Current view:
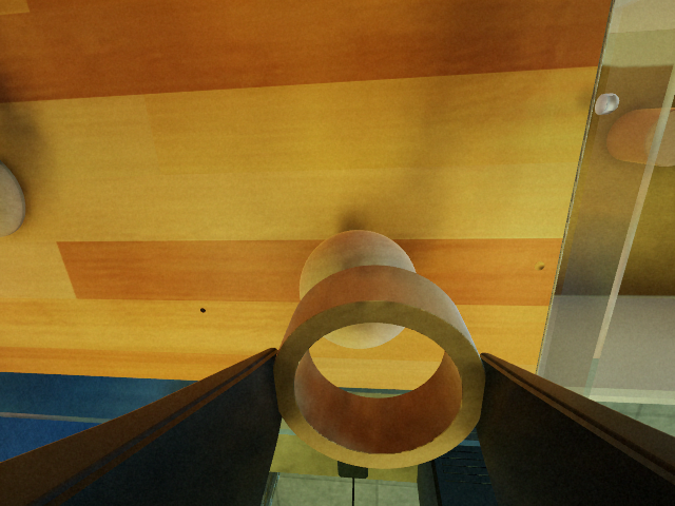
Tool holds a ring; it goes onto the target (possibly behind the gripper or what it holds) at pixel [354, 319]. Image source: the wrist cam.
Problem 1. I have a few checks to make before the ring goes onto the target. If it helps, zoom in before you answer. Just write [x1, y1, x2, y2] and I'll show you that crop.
[280, 240, 530, 490]
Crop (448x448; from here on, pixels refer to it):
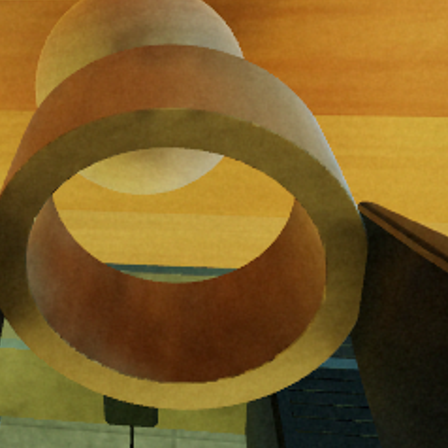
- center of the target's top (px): [134, 141]
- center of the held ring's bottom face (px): [170, 187]
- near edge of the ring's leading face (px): [181, 43]
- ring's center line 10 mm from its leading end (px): [171, 241]
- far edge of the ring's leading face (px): [161, 306]
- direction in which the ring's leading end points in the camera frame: [0.09, -0.36, 0.93]
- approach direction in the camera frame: [0.11, -0.36, 0.93]
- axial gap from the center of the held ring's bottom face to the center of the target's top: 18.5 mm
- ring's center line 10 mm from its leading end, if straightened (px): [170, 240]
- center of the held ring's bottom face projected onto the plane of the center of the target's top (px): [171, 116]
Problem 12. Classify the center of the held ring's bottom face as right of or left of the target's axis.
right
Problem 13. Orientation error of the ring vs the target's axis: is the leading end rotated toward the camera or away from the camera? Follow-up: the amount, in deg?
0 deg
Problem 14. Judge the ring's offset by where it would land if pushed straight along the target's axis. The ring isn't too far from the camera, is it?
No, it isn't.
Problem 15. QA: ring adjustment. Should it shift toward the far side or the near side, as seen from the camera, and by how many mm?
Far side, 5.1 mm
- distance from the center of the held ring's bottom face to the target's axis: 7.7 mm
